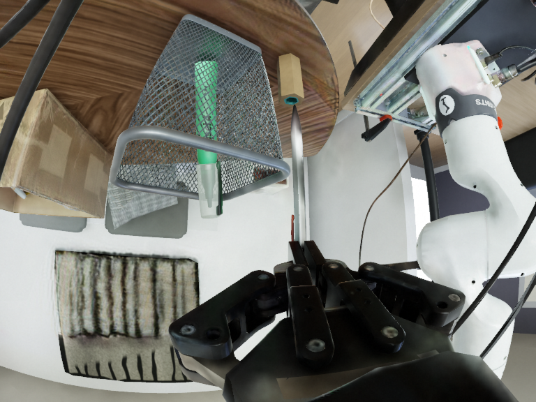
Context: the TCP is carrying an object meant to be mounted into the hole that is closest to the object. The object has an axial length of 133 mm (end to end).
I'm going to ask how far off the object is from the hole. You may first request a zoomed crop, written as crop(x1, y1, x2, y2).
crop(250, 70, 350, 170)
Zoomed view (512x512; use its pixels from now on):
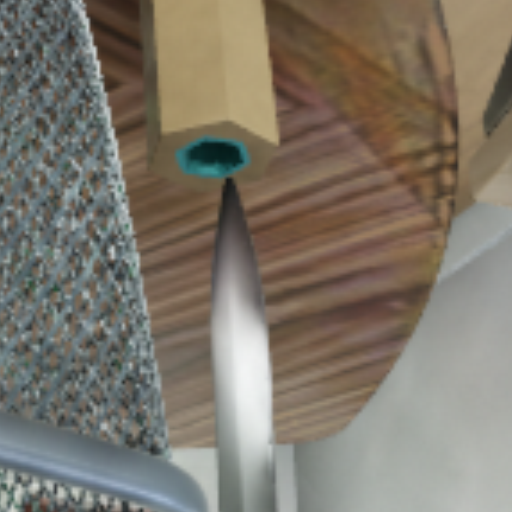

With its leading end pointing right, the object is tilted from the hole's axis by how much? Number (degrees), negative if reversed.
1

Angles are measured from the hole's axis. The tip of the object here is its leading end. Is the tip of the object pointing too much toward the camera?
Yes

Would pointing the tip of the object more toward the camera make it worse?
Yes

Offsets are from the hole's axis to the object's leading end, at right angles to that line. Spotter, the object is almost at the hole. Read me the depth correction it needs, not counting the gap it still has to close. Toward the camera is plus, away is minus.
+3.0 mm
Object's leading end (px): [229, 179]
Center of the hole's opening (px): [212, 157]
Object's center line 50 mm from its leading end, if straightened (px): [251, 485]
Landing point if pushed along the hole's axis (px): [228, 167]
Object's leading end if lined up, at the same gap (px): [213, 169]
